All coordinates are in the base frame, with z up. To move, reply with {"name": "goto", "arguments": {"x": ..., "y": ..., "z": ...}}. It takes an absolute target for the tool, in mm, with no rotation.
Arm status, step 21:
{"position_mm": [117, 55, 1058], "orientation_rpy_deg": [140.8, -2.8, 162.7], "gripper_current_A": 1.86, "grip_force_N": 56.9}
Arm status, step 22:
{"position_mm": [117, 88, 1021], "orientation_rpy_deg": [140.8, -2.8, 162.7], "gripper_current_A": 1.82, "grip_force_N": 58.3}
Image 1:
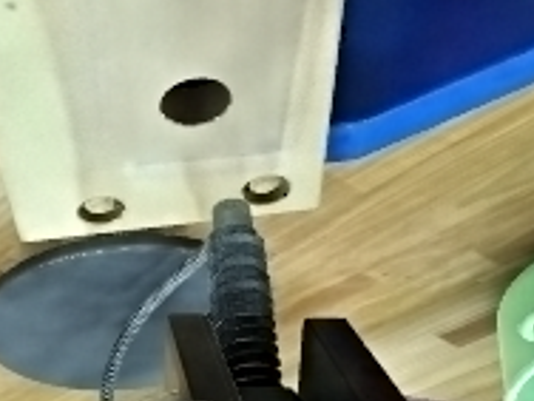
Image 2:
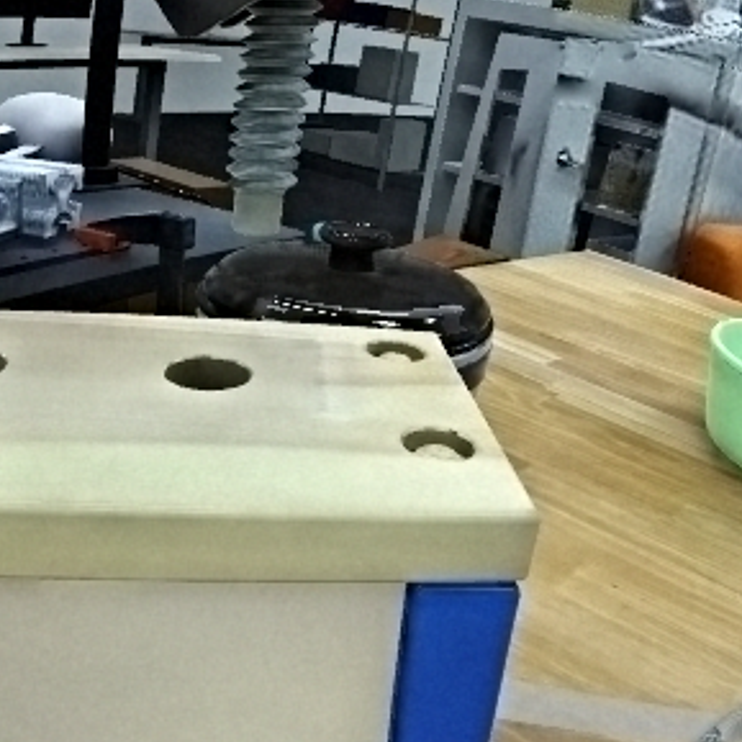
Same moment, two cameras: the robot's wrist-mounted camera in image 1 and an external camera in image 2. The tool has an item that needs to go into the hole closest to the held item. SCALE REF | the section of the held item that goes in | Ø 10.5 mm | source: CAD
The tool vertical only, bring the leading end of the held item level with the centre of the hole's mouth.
{"name": "goto", "arguments": {"x": 117, "y": 88, "z": 999}}
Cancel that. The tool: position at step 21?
[117, 55, 1058]
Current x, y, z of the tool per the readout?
[117, 88, 1021]
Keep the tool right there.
{"name": "goto", "arguments": {"x": 117, "y": 88, "z": 1021}}
